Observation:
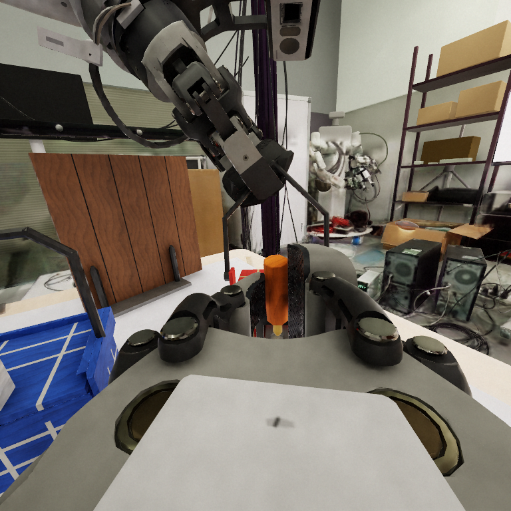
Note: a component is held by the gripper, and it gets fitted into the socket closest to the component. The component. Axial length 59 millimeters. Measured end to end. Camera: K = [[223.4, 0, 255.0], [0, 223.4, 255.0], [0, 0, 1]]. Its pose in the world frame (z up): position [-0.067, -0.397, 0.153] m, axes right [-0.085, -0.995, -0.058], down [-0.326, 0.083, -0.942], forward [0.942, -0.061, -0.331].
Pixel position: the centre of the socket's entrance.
(276, 337)
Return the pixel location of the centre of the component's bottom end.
(277, 334)
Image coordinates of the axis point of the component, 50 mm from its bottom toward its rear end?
(276, 273)
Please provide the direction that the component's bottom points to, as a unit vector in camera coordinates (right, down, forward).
[0.07, 0.85, 0.51]
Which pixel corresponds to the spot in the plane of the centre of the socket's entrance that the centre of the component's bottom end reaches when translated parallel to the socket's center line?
(277, 336)
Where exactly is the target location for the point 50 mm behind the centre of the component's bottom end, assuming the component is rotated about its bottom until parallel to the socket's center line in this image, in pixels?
(275, 265)
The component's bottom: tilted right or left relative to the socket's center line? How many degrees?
0°
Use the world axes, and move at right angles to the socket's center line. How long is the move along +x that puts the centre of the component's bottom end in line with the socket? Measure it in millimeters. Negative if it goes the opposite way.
-0.4
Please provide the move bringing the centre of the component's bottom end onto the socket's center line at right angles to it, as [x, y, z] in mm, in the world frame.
[-0.4, 0.9, 0.0]
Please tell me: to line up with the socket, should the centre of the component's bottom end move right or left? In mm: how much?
left, 0.8 mm
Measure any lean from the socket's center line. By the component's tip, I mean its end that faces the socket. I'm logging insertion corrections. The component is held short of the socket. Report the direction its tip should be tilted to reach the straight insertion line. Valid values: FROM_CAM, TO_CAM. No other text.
TO_CAM
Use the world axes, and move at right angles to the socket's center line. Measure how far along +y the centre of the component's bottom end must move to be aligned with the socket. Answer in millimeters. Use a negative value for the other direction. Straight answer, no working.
0.9
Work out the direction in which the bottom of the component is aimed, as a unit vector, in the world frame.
[0.20, -0.03, -0.98]
